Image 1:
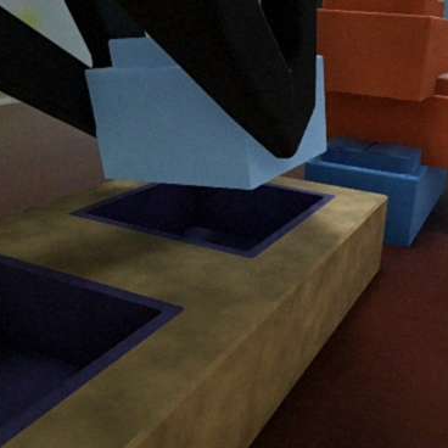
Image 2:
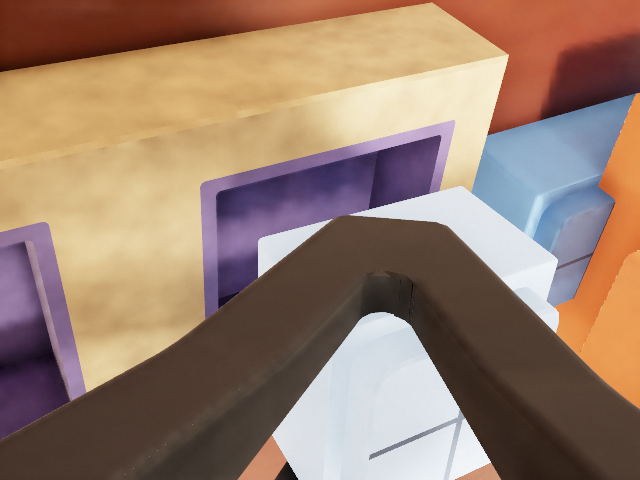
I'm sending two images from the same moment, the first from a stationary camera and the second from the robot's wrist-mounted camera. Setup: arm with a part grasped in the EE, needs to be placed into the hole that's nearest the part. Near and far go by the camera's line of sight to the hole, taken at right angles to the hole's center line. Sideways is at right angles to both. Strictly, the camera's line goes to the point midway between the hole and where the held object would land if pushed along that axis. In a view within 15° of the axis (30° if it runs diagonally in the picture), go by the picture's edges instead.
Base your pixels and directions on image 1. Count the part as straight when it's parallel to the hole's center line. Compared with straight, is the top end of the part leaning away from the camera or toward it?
Away
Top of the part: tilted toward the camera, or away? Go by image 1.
Away
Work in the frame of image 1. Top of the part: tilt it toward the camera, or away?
Toward
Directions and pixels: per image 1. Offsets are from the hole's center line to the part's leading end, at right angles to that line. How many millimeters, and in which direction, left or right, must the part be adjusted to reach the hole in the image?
2 mm, left
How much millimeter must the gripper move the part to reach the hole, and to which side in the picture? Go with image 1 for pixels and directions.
2 mm to the left
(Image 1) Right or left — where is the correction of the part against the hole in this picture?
Left
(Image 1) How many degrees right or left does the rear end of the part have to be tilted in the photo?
6° right.
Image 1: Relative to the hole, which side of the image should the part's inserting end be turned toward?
Left
